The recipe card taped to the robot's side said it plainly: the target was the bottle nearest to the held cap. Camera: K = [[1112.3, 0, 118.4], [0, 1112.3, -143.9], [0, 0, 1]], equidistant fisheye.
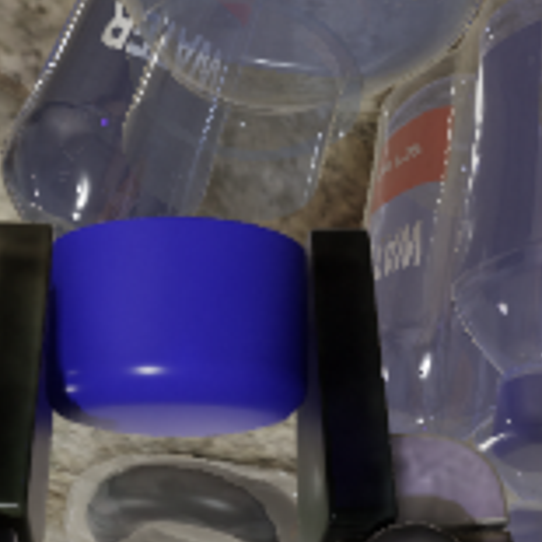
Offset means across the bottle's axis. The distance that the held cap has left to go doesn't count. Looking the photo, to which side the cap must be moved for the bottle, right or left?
Right
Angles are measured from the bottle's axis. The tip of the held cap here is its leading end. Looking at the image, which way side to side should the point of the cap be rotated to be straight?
Right
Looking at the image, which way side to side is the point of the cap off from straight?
Left
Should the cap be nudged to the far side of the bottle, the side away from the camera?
No
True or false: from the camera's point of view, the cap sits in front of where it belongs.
False
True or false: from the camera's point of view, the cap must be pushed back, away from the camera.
False
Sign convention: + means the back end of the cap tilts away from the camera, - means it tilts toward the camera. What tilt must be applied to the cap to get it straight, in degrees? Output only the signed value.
-13.1
